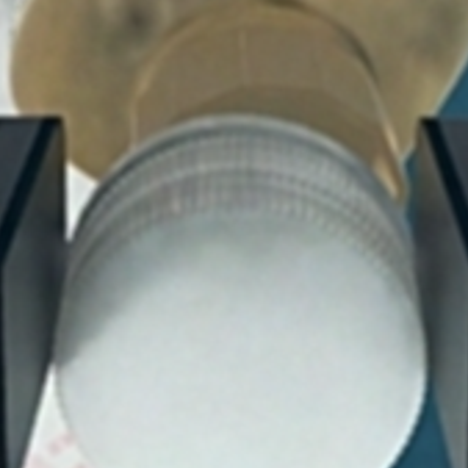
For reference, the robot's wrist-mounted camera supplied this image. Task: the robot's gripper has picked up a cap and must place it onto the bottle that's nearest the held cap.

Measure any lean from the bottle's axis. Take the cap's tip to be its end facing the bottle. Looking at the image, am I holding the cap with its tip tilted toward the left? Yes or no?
No

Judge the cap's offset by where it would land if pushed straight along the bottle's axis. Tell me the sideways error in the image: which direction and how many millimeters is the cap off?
Left, 3.8 mm

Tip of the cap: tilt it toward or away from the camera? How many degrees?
Toward, 6°

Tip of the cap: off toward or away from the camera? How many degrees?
Away, 6°

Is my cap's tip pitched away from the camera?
Yes.

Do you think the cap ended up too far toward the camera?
No

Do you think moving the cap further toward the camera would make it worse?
No
